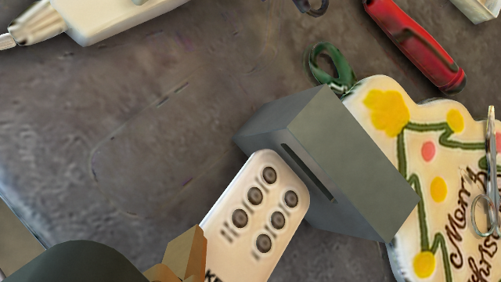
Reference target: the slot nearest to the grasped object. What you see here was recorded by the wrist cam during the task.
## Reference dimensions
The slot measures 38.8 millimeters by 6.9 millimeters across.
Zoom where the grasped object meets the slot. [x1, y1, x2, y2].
[130, 22, 390, 282]
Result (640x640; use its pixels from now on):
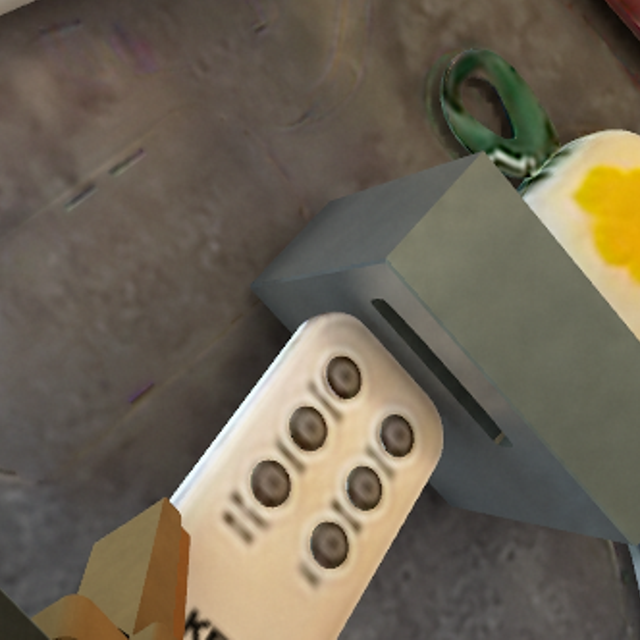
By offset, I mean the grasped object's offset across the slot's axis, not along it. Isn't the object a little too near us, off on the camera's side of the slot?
No
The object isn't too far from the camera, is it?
Yes, it is.
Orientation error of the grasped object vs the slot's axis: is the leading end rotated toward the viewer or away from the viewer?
away
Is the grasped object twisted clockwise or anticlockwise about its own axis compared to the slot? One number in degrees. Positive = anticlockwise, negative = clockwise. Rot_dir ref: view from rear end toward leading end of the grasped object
0
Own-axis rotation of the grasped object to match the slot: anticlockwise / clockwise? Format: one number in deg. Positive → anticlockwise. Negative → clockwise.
0
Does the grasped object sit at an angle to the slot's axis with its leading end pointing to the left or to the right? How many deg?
left, 6°
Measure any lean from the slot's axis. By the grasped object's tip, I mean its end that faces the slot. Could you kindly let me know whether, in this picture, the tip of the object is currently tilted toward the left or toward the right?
The tip is tilted toward the left.
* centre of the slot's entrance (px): (443, 374)
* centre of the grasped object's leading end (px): (391, 362)
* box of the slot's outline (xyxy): [372, 299, 511, 447]
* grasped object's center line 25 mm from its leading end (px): (328, 457)
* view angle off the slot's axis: 69°
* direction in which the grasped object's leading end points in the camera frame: [0.50, -0.64, 0.58]
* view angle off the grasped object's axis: 54°
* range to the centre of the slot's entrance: 20.8 cm
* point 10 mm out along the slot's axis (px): (410, 414)
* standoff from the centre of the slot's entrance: 1.7 mm
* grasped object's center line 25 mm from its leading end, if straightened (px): (307, 459)
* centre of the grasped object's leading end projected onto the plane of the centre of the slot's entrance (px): (396, 356)
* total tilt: 17°
